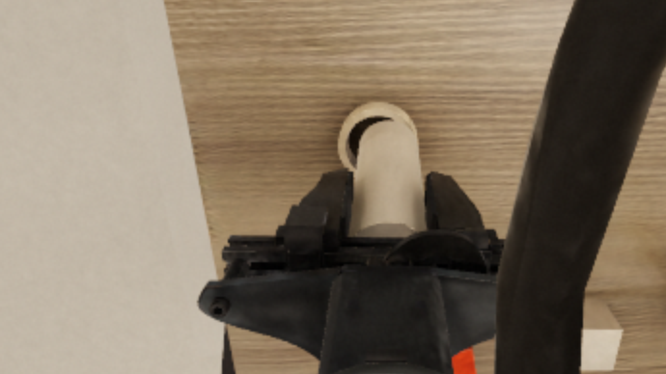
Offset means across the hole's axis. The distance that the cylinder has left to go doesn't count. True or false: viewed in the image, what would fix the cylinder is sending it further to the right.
False
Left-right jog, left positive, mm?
5.2 mm
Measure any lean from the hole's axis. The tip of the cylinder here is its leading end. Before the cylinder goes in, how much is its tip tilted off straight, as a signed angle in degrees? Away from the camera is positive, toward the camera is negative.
-7°
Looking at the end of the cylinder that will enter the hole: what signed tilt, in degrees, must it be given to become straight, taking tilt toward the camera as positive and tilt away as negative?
-7°
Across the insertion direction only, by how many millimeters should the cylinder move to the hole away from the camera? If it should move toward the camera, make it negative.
+2.1 mm
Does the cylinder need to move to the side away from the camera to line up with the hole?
Yes
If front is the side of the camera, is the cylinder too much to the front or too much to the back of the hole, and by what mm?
Too much to the front, 2.1 mm.
